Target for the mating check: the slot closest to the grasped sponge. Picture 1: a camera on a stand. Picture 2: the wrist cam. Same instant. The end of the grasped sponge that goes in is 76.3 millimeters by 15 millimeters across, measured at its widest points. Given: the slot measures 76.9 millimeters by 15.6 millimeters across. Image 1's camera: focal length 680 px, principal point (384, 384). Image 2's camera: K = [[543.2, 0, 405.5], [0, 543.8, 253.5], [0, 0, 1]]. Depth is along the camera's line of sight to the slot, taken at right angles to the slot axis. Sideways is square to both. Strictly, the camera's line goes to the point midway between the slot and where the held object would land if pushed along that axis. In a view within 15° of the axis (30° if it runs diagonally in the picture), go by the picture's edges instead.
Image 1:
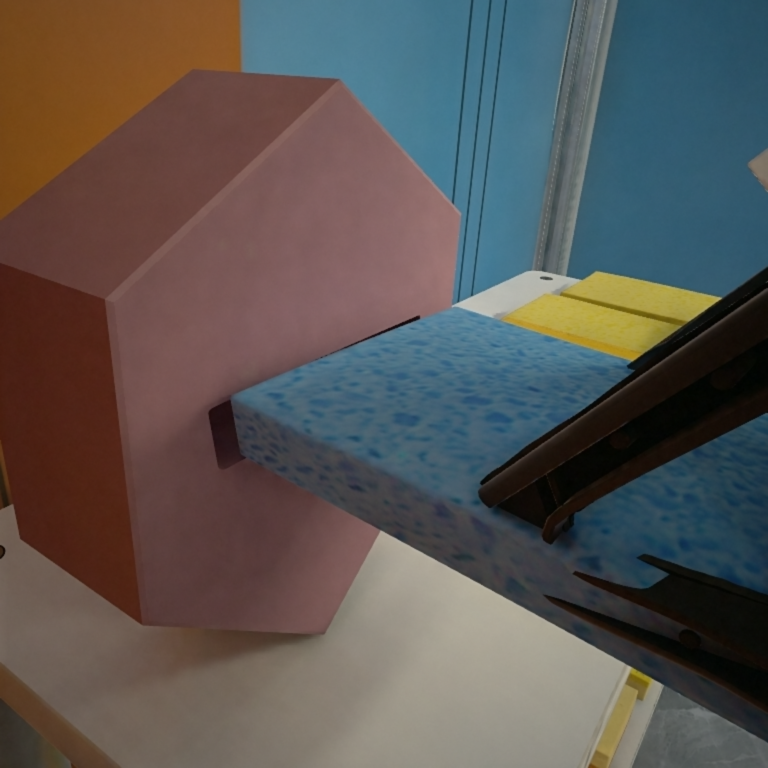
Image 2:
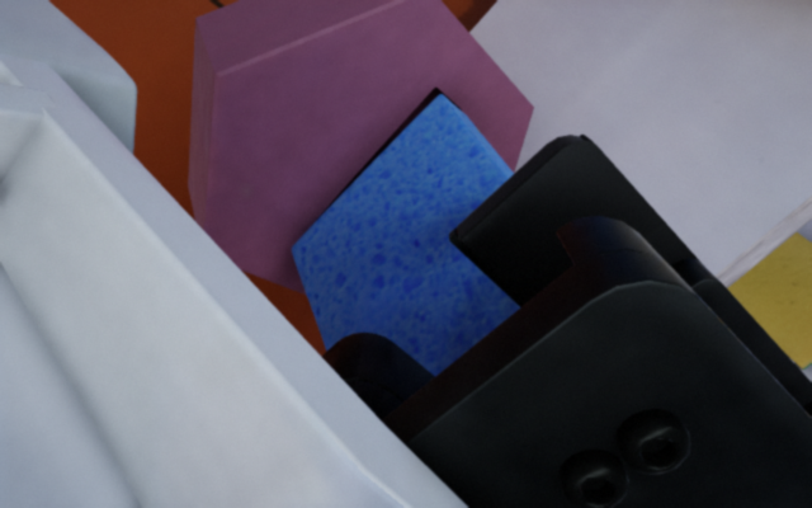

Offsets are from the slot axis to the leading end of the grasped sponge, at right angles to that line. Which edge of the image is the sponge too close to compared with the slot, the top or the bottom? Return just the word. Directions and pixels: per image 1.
top
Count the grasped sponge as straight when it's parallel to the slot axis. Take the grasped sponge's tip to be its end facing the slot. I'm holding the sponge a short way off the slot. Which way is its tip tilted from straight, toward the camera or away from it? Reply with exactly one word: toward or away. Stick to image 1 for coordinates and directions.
away
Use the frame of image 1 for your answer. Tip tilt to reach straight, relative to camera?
2° toward the camera.
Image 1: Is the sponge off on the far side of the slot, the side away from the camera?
No
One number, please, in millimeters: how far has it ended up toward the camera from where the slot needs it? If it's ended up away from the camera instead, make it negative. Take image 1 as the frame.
+2.2 mm
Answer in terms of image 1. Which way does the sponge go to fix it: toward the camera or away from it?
Away from the camera, 2.2 mm.
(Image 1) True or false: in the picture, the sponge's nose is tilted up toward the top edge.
True
